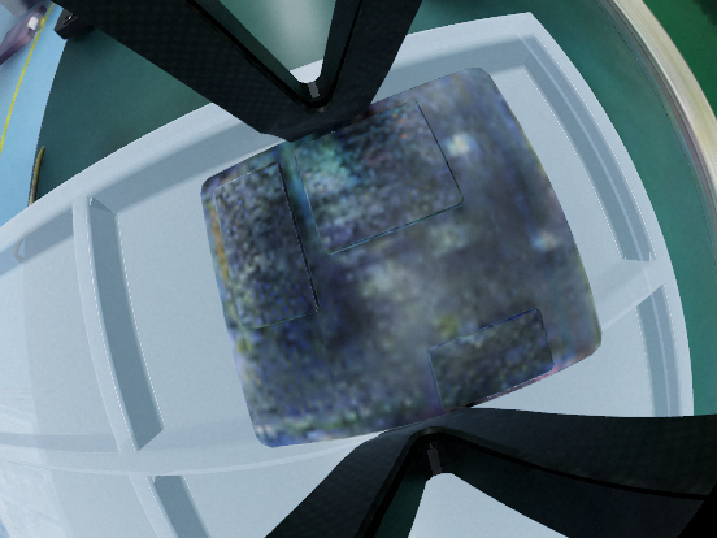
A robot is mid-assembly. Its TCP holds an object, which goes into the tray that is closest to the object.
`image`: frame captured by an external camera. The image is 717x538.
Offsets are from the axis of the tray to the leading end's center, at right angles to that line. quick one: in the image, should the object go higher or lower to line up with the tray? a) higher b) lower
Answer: a

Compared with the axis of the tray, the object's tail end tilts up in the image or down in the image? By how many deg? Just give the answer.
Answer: Down, 1 degree

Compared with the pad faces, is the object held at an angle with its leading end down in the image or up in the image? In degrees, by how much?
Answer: 0 degrees

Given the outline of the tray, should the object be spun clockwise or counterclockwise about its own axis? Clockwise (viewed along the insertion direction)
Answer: Counterclockwise

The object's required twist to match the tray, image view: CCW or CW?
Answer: CCW

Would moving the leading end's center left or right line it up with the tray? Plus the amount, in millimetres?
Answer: Left, 1.7 mm

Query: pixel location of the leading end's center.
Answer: (385, 258)

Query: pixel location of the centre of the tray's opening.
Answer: (369, 226)

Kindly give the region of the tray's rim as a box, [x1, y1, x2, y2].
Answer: [85, 34, 657, 453]

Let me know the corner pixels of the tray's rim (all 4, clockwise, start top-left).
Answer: (85, 196), (534, 34), (657, 260), (136, 453)

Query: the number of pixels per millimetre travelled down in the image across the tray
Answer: 3.9

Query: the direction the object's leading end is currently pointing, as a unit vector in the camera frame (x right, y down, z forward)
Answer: [0.35, 0.21, 0.91]

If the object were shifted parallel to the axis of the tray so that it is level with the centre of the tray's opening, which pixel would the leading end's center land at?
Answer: (378, 272)
